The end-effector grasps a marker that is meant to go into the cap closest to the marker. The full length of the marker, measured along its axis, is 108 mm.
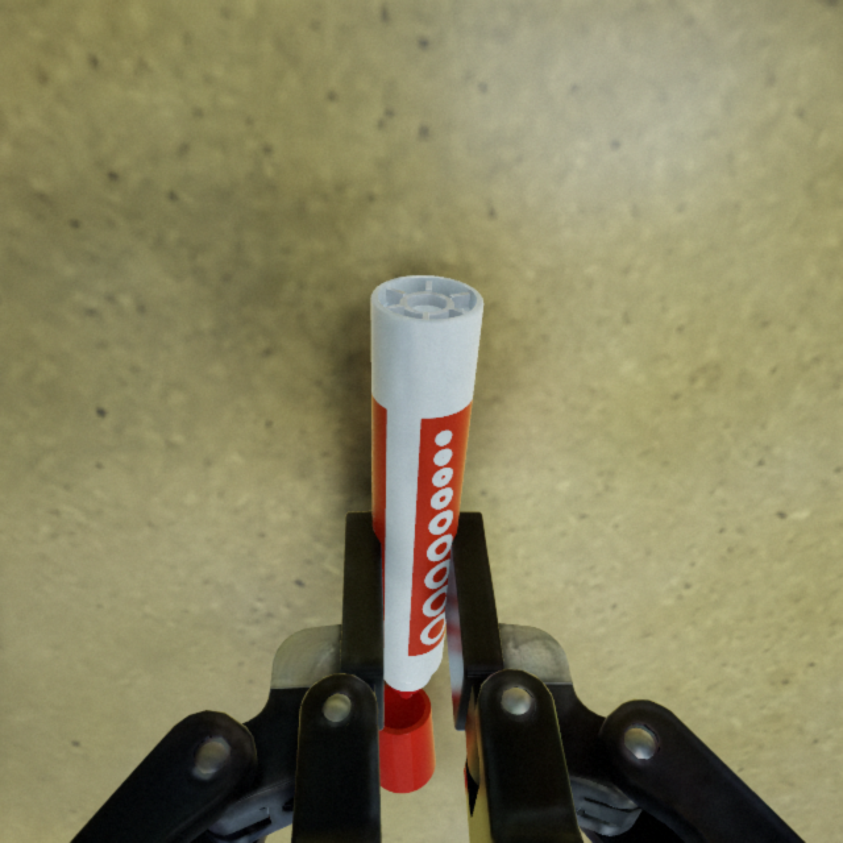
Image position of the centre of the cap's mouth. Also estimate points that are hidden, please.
[399, 706]
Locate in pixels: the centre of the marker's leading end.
[405, 693]
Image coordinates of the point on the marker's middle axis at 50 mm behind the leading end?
[413, 552]
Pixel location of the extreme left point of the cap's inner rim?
[373, 708]
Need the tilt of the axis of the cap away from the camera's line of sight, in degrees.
38°
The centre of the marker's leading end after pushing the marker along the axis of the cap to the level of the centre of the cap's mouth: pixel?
[406, 715]
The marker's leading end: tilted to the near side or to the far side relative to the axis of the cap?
far side
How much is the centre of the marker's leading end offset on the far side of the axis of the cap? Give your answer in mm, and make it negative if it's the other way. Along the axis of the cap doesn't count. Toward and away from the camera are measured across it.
-2.9
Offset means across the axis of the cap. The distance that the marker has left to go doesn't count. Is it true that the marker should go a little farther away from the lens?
Yes
